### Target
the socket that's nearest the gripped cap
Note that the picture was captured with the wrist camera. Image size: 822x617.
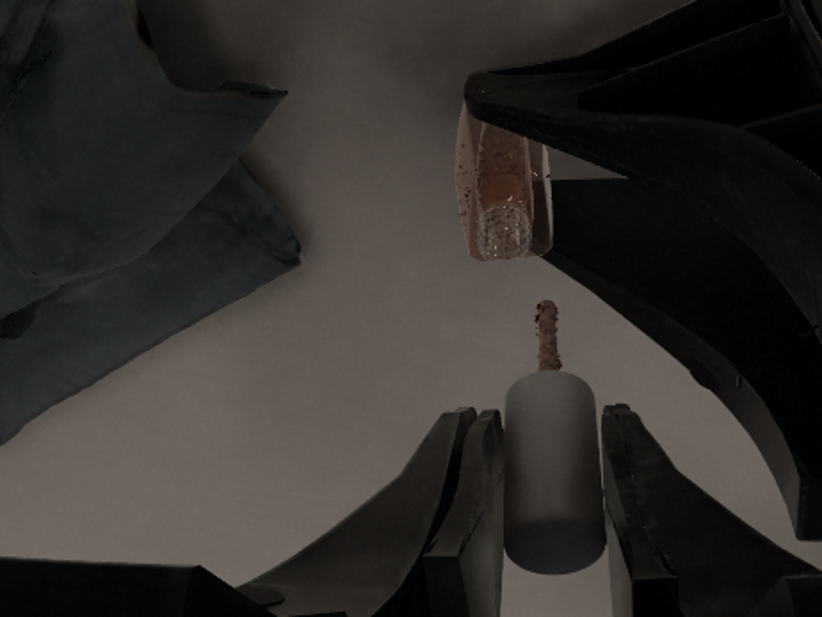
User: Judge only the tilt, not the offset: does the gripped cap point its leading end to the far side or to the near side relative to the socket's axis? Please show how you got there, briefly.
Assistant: If it were straight, the gripped cap would be seen about 41° from end-on
It's seen about 40° from end-on
Its rear end leans 41 - 40 = 1° to the near side, so its leading end points to the far side
Answer: far side
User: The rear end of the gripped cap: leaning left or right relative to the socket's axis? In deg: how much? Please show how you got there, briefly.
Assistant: Leading end at [546, 306]
50 mm back along its center line: [554, 526]
If it were straight, that would be at [548, 532]
The difference has a component of 4.9 px right
At about 6.91 px/mm, that's 4.9 / 6.91 = 0.7 mm
Its rear end leans asin(0.7 / 50) = 1° that way, so its leading end points left
Answer: right, 1 degree
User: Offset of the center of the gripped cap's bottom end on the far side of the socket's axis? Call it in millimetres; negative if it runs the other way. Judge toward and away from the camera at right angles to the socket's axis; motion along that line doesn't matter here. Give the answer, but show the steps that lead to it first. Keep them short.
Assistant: Leading end at [546, 306], socket at [503, 247]
Gap along the axis ≈ 28.2 mm
Pushed straight in, it lands at [545, 216]
Its miss has a component of 31.7 px to the near side
Scale that way ≈ 3.84 px/mm
Offset = 31.7 / 3.84 = 8.3 mm
Answer: -8.3
